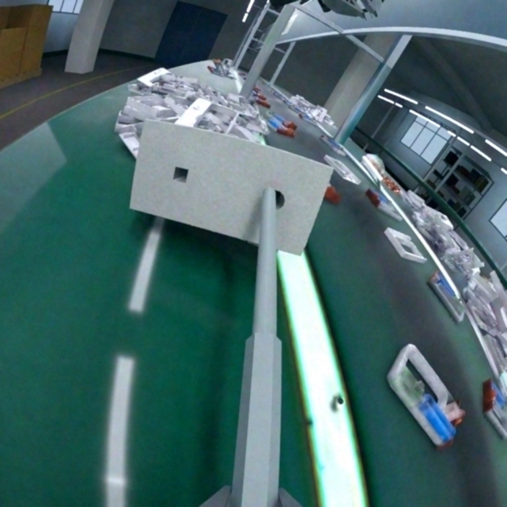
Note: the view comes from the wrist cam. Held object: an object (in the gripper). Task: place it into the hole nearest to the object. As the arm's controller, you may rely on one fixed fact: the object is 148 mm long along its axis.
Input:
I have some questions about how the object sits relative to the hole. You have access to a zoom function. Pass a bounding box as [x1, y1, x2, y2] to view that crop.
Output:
[220, 130, 320, 230]
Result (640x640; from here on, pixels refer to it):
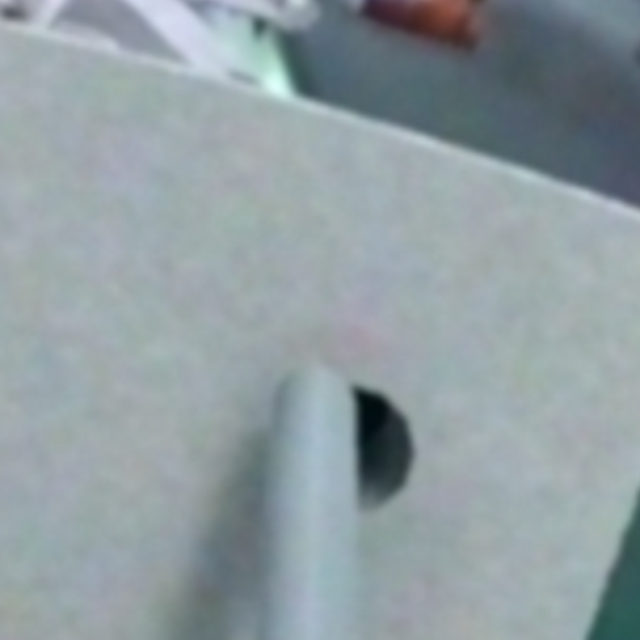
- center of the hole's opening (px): [347, 450]
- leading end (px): [313, 401]
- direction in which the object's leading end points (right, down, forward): [0.06, -0.65, 0.75]
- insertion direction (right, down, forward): [0.04, -0.40, 0.91]

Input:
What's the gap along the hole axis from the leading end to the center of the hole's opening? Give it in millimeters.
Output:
Unclear from nearly end-on: probably 0 to 13 mm. A side view would help.
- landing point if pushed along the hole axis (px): [312, 388]
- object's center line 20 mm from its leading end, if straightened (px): [317, 448]

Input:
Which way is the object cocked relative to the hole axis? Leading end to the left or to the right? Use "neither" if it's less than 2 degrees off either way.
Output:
neither

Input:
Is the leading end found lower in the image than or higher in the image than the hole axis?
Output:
higher

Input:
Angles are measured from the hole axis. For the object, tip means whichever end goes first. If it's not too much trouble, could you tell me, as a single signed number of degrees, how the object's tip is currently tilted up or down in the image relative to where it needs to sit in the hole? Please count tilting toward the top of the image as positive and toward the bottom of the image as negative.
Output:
+17°
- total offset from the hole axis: 7 mm
